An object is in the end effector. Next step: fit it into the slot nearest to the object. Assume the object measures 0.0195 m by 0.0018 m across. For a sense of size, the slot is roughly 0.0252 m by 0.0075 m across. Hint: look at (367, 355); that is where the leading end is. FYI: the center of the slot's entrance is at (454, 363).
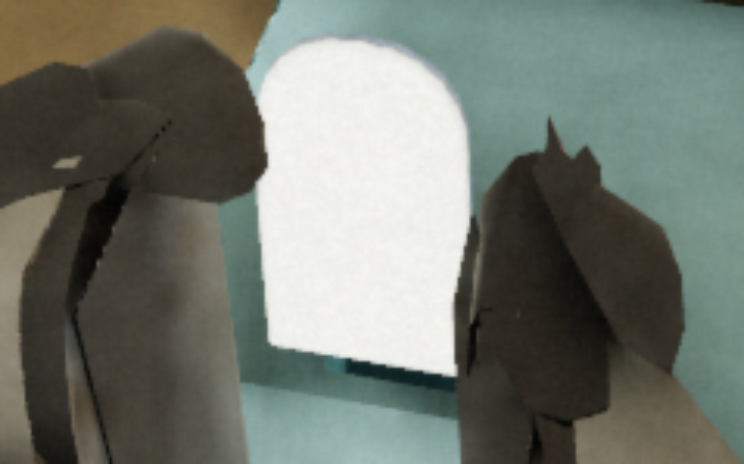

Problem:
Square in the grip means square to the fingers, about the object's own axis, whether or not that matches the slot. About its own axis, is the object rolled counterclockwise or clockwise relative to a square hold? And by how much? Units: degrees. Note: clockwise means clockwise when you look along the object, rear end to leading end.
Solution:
clockwise, 13°
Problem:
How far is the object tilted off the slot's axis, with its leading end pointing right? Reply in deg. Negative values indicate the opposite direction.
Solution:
0
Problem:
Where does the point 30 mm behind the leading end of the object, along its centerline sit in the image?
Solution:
(362, 110)
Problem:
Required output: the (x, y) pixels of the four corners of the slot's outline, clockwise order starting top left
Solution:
(340, 314), (586, 356), (575, 413), (321, 369)
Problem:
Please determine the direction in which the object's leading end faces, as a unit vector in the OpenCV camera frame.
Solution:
[-0.03, 0.64, 0.77]
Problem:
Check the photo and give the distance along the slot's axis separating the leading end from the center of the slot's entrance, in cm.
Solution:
0.16 cm
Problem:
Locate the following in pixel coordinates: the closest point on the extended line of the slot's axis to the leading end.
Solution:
(455, 352)
